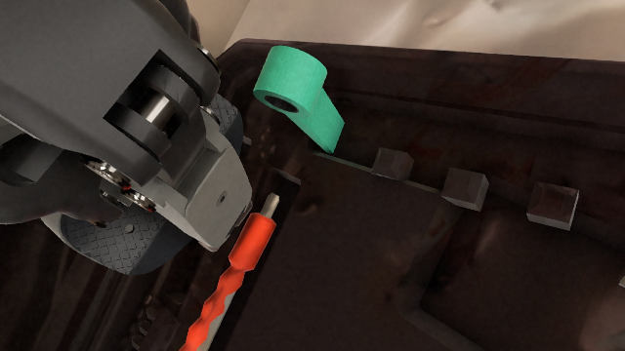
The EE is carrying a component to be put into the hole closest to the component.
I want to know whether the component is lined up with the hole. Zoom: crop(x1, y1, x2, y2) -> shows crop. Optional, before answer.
crop(130, 80, 360, 310)
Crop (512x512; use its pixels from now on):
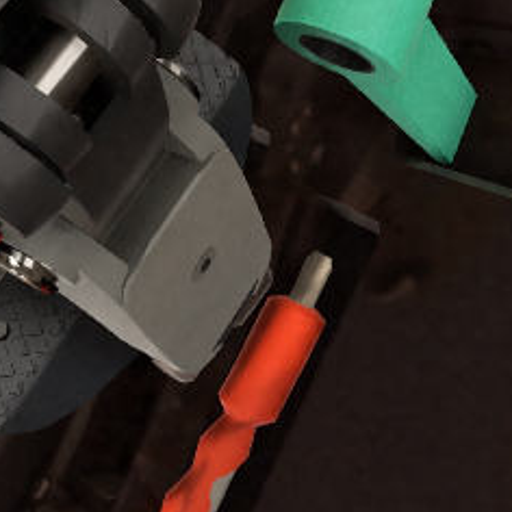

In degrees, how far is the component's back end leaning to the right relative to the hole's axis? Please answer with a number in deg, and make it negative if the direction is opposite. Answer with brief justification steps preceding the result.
Leading end at (251, 260)
20 mm back along its center line: (169, 369)
If it were straight, that would be at (200, 386)
The difference has a component of 34.5 px to the left
At about 6.99 px/mm, that's 34.5 / 6.99 = 4.9 mm
Its back end leans asin(4.9 / 20) = 14° that way, so its leading end points to the right
Answer: -14

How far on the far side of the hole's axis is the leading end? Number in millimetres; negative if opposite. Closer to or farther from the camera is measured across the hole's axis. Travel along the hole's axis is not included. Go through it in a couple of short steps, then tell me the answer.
Leading end at (251, 260), hole at (337, 54)
Gap along the axis ≈ 33.6 mm
Pushed straight in, it lands at (334, 58)
Its miss has a component of 4.4 px further from the camera
Scale that way ≈ 1.69 px/mm
Offset = 4.4 / 1.69 = 2.6 mm
Answer: 2.6

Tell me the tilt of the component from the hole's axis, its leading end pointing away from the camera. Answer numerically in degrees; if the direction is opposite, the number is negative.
14

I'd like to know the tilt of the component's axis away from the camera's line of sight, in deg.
75°
